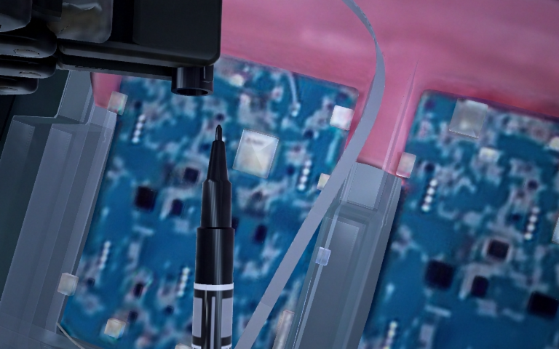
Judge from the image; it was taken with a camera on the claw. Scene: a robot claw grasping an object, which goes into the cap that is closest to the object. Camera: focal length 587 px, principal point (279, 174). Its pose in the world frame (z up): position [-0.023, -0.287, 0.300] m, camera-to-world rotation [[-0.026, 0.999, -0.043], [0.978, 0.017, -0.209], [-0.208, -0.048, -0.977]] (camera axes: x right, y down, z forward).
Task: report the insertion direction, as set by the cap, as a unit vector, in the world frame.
[-1.00, 0.00, -0.03]
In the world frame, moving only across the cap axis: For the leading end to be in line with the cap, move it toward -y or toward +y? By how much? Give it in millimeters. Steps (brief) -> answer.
Move to the right ≈ -7.2 mm, along [0.01, 0.94, -0.34]
Move away from the viewer ≈ 3.3 mm, along [0.03, -0.34, -0.94]
y: -7.2 × 0.94 + 3.3 × -0.34 = -7.9 mm
=> -y, 7.9 mm
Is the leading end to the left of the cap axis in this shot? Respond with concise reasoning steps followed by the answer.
Leading end at (219, 124), cap at (192, 91)
Gap along the axis ≈ 8.8 mm
Pushed straight in, it lands at (220, 90)
Its miss has a component of 28.2 px to the right
Scale that way ≈ 3.9 px/mm
Offset = 28.2 / 3.9 = 7.2 mm
=> No
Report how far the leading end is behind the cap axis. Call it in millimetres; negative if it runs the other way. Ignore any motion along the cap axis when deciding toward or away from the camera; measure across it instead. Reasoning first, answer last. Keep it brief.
Leading end at (219, 124), cap at (192, 91)
Gap along the axis ≈ 8.8 mm
Pushed straight in, it lands at (220, 90)
Its miss has a component of 2.7 px toward the viewer
Scale that way ≈ 0.82 px/mm
Offset = 2.7 / 0.82 = 3.3 mm
=> -3.3
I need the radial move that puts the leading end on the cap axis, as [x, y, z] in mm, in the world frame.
[0.0, -7.9, -0.7]
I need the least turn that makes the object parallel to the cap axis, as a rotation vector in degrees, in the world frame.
[0, -1, 0]
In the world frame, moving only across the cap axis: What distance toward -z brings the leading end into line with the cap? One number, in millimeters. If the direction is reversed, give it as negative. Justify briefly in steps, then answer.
Move to the right ≈ -7.2 mm, along [0.01, 0.94, -0.34]
Move away from the viewer ≈ 3.3 mm, along [0.03, -0.34, -0.94]
z: -7.2 × -0.34 + 3.3 × -0.94 = -0.7 mm
=> 0.7
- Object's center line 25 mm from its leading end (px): (215, 222)
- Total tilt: 1°
